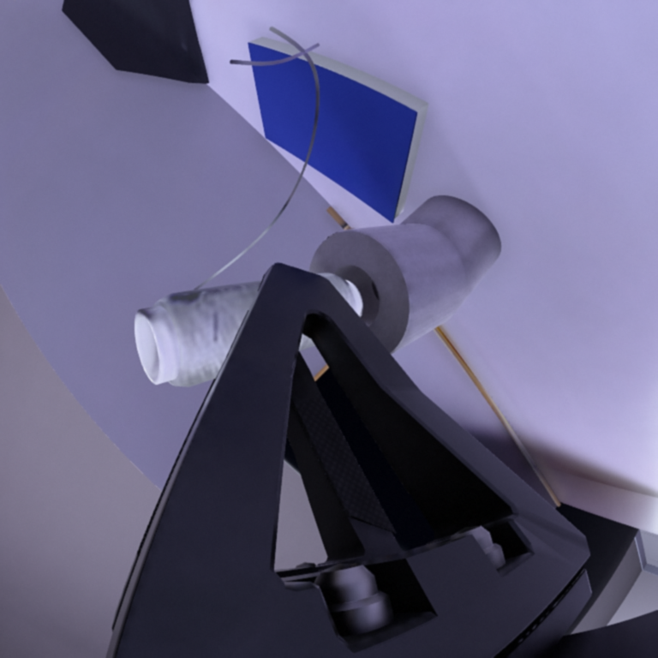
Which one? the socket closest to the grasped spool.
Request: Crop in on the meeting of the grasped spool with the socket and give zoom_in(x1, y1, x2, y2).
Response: zoom_in(120, 110, 490, 480)
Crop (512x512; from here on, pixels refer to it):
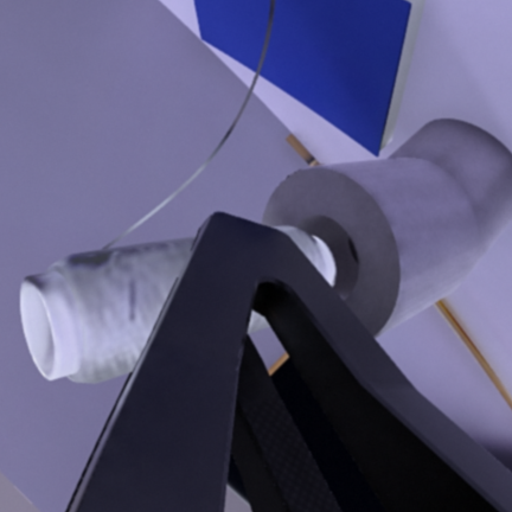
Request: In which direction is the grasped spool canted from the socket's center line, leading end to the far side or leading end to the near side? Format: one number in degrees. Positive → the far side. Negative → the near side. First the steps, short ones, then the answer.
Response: If it were straight, the grasped spool would be seen about 46° from end-on
It's seen about 40° from end-on
Its rear end leans 46 - 40 = 6° to the near side, so its leading end points to the far side
Answer: 6
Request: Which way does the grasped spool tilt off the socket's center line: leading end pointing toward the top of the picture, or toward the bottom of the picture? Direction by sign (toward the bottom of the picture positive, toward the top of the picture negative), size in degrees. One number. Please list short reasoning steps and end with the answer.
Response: Leading end at (308, 268)
50 mm back along its center line: (86, 318)
If it were straight, that would be at (84, 347)
The difference has a component of 26.0 px toward the top of the picture
At about 6.81 px/mm, that's 26.0 / 6.81 = 3.8 mm
Its rear end leans asin(3.8 / 50) = 4° that way, so its leading end points toward the bottom of the picture
Answer: 4
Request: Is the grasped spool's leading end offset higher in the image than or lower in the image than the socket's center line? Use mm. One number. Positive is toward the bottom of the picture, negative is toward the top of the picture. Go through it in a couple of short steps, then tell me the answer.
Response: Leading end at (308, 268), socket at (321, 260)
Gap along the axis ≈ 4.8 mm
Pushed straight in, it lands at (323, 263)
Its miss has a component of 3.4 px toward the bottom of the picture
Scale that way ≈ 4.57 px/mm
Offset = 3.4 / 4.57 = 0.7 mm
Answer: 0.7
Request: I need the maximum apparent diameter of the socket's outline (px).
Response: 91 px
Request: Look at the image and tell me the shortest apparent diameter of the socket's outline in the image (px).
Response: 66 px
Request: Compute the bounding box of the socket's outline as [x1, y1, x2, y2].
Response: [289, 215, 358, 304]
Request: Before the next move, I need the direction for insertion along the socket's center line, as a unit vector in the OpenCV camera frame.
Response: [0.70, -0.28, 0.65]
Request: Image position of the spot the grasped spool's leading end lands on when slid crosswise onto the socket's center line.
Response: (306, 265)
